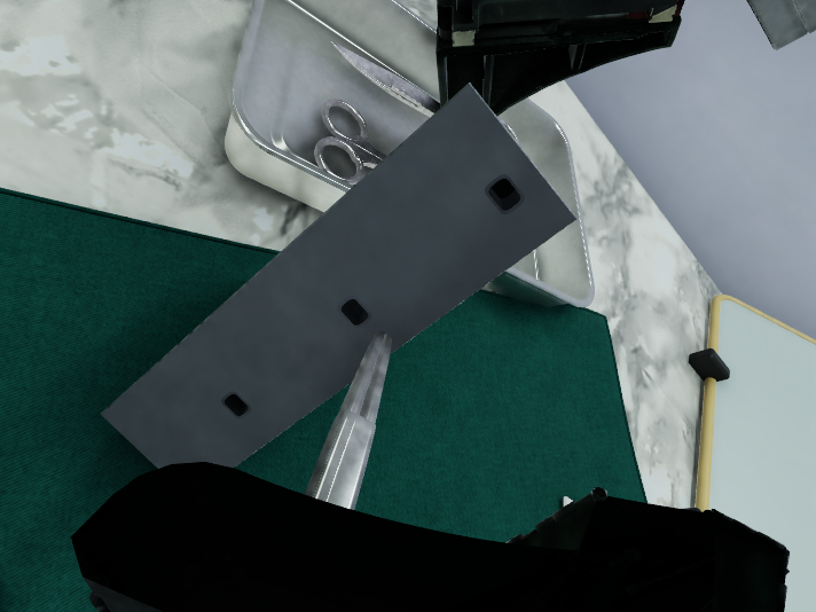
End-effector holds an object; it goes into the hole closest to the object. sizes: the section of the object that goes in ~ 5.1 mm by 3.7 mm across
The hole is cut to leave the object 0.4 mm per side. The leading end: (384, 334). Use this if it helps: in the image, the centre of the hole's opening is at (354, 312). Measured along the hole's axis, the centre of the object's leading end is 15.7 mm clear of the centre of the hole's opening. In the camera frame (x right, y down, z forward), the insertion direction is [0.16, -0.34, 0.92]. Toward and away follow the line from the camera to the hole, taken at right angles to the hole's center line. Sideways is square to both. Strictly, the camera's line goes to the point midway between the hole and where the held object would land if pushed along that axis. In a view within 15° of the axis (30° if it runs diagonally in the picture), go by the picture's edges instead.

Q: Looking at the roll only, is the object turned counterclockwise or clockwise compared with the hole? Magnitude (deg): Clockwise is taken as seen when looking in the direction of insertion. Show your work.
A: Across its leading end, its midline runs from (376, 330) to (391, 338)
Matched to the hole, that would run from (378, 329) to (390, 339)
So it's rolled about 16° counterclockwise
Final answer: 16° counterclockwise
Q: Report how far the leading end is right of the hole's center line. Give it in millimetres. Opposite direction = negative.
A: +7.3
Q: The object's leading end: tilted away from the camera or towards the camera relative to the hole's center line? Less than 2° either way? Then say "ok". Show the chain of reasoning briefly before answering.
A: Leading end at (384, 334)
30 mm back along its center line: (335, 478)
If it were straight, that would be at (351, 427)
The difference has a component of 63.2 px away from the camera
At about 5.63 px/mm, that's 63.2 / 5.63 = 11.2 mm
Its tail end leans asin(11.2 / 30) = 22° that way, so its leading end points towards the camera
Final answer: towards
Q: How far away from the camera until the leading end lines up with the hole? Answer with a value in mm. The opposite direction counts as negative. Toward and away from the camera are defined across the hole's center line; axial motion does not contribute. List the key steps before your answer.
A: Leading end at (384, 334), hole at (354, 312)
Gap along the axis ≈ 15.7 mm
Pushed straight in, it lands at (395, 303)
Its miss has a component of 24.8 px towards the camera
Scale that way ≈ 4.18 px/mm
Offset = 24.8 / 4.18 = 5.9 mm
Final answer: +5.9
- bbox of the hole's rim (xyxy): [340, 299, 368, 325]
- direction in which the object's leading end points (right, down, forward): [0.25, -0.65, 0.71]
